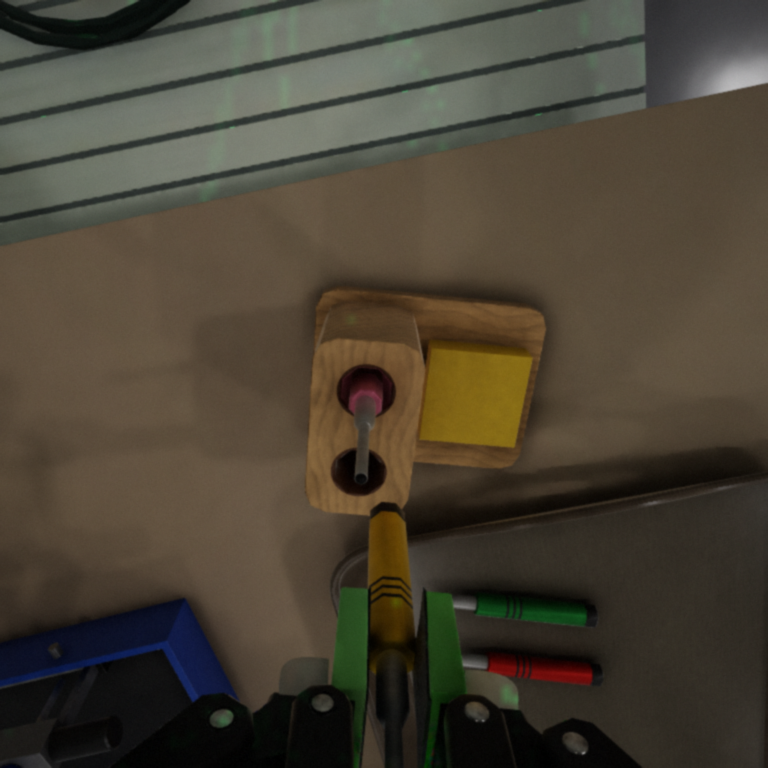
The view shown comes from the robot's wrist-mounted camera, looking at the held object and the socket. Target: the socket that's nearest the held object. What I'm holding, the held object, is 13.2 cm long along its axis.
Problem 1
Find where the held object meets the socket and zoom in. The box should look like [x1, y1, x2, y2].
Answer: [250, 410, 470, 630]
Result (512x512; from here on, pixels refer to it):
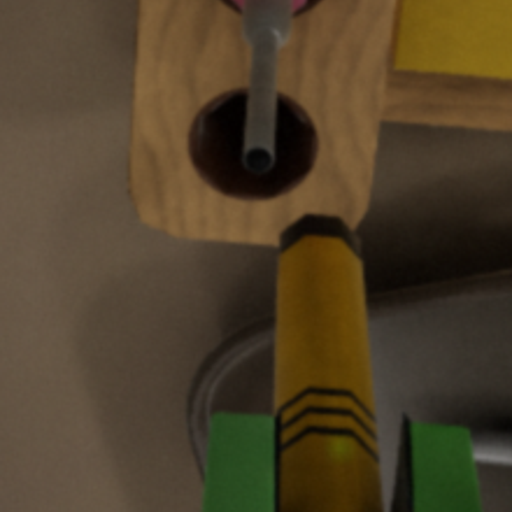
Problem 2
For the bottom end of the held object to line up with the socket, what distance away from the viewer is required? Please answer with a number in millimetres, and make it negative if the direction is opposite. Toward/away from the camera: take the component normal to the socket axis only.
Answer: 1
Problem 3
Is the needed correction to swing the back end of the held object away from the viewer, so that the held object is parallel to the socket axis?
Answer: Yes
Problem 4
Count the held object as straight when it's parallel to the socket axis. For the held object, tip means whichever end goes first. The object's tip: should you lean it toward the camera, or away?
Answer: toward
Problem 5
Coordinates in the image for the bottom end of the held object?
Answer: (318, 247)
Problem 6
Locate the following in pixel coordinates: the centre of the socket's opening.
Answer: (252, 145)
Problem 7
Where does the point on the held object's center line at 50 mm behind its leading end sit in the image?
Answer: (324, 442)
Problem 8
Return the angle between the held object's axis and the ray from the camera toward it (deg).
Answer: 30°
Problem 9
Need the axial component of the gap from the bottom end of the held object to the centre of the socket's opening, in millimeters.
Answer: 33 mm
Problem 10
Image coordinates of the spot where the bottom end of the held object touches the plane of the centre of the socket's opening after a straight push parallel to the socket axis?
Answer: (316, 143)
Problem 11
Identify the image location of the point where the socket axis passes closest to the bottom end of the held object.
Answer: (245, 248)
